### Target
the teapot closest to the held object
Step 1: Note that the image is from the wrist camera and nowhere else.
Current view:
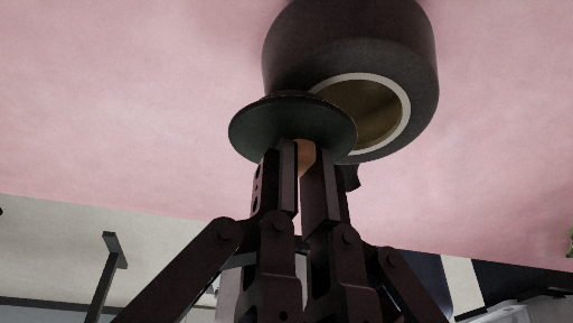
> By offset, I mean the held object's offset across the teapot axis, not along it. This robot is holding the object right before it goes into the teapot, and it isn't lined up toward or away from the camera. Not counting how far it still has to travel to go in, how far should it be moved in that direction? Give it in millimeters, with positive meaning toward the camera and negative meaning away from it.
-9.1 mm
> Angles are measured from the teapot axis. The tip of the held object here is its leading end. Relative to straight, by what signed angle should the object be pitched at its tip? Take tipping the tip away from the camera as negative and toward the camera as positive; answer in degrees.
-9°
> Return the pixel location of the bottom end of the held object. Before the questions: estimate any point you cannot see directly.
[293, 118]
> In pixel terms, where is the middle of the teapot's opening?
[351, 119]
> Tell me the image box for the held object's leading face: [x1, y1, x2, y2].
[249, 89, 336, 141]
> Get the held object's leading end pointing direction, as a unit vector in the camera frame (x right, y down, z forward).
[0.04, -0.88, 0.48]
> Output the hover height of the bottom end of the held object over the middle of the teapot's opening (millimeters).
5.9 mm
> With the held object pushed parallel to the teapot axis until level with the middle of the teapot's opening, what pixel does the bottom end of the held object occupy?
[293, 110]
